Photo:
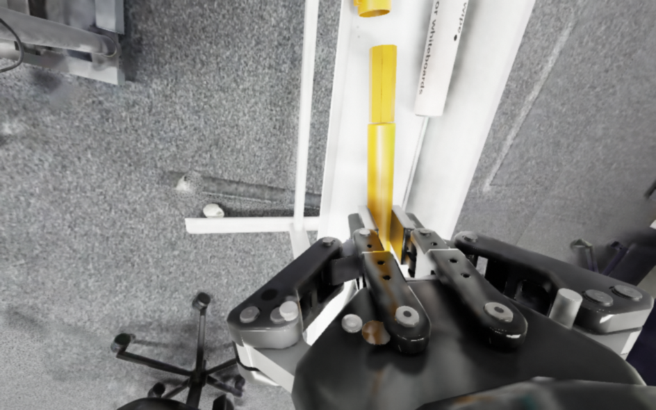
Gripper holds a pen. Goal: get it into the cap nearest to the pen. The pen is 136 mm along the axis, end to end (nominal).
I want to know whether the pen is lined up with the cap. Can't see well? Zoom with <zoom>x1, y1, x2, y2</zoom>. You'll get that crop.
<zoom>290, 0, 450, 160</zoom>
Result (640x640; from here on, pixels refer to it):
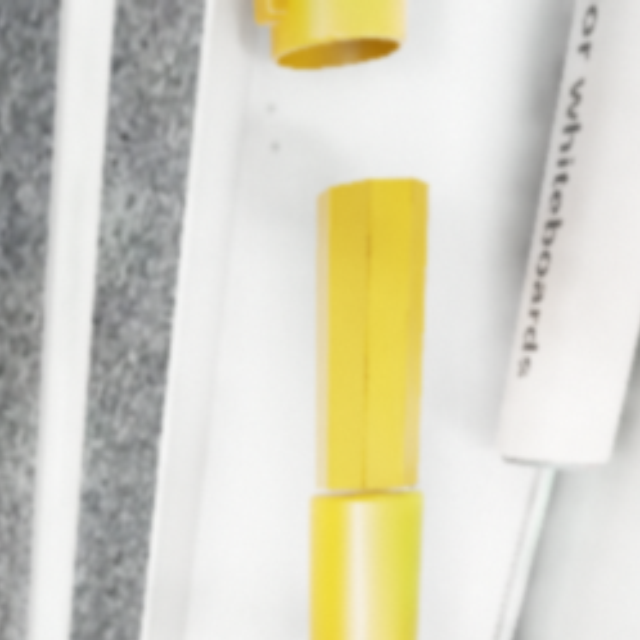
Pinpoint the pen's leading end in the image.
[372, 190]
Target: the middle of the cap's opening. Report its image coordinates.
[338, 54]
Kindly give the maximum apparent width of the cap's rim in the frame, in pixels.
125 px
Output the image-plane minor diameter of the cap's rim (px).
25 px
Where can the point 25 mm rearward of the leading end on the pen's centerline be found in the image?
[367, 404]
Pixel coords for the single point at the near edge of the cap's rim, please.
[337, 40]
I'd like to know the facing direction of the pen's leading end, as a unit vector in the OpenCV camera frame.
[-0.05, -0.93, -0.36]
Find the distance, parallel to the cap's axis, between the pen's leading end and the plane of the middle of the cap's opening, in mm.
15 mm
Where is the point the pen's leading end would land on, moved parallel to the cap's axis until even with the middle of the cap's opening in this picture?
[374, 46]
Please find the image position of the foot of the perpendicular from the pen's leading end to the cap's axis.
[337, 195]
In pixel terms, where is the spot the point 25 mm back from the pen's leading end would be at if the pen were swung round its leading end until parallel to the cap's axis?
[369, 403]
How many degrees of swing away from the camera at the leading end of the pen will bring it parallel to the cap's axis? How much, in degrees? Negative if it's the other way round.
-6.0
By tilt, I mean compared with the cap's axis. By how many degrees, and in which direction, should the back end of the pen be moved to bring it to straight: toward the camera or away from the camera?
6.0°, away from the camera
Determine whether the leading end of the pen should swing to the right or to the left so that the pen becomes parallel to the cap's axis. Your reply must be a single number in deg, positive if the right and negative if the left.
-0.5
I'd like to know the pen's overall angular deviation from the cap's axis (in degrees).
6.1°
